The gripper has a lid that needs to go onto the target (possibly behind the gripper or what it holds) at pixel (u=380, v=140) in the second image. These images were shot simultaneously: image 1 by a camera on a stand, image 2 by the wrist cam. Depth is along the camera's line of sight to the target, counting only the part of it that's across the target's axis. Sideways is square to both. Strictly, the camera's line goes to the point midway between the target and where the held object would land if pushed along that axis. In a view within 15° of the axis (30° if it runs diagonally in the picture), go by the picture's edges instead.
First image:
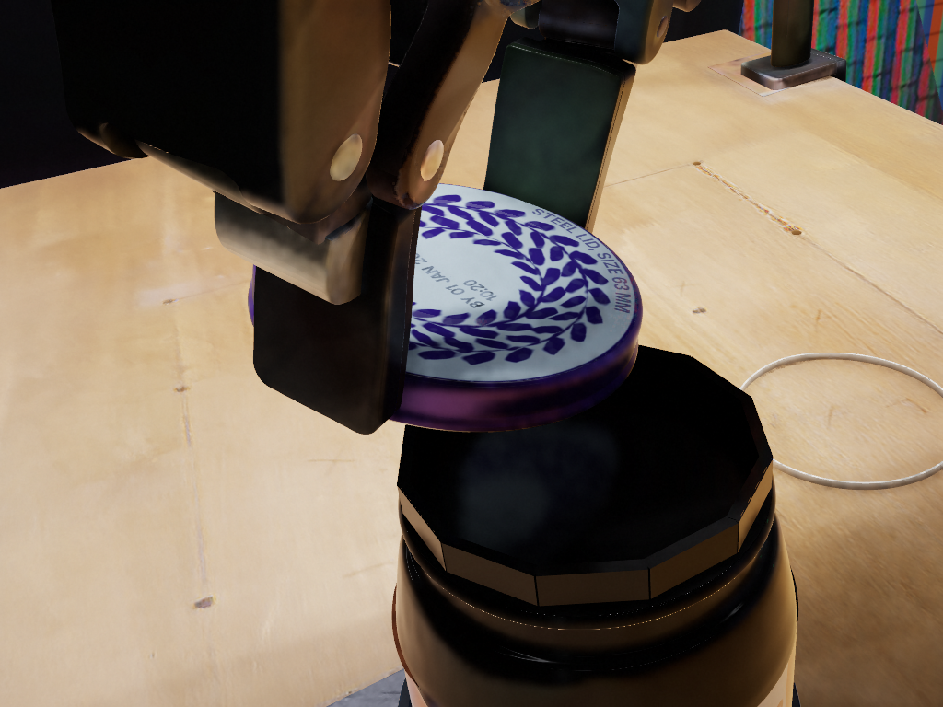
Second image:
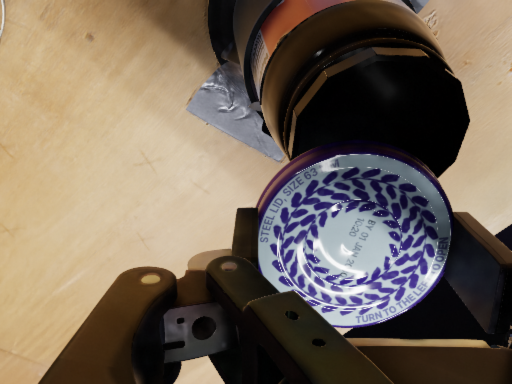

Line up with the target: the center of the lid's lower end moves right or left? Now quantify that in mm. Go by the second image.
22.2 mm right
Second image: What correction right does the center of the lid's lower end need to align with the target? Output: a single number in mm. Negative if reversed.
22.2
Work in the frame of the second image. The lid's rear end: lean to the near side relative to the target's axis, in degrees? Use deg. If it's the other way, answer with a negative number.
15
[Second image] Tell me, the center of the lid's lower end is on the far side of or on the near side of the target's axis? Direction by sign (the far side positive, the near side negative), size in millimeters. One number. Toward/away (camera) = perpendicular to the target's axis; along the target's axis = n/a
20.3
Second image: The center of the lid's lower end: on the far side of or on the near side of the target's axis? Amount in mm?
20.3 mm to the far side
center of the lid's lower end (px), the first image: (446,308)
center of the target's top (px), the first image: (578,439)
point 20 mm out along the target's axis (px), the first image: (570,334)
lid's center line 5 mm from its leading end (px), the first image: (450,283)
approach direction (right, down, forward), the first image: [0.12, 0.83, 0.55]
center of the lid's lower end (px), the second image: (349,234)
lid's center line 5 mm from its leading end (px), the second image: (352,241)
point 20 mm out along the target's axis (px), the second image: (400,174)
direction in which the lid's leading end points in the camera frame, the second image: [0.00, -0.38, 0.93]
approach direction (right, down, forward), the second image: [-0.10, -0.59, 0.80]
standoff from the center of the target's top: 13.7 mm
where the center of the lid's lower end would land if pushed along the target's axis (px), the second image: (339,209)
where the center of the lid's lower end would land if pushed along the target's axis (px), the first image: (456,373)
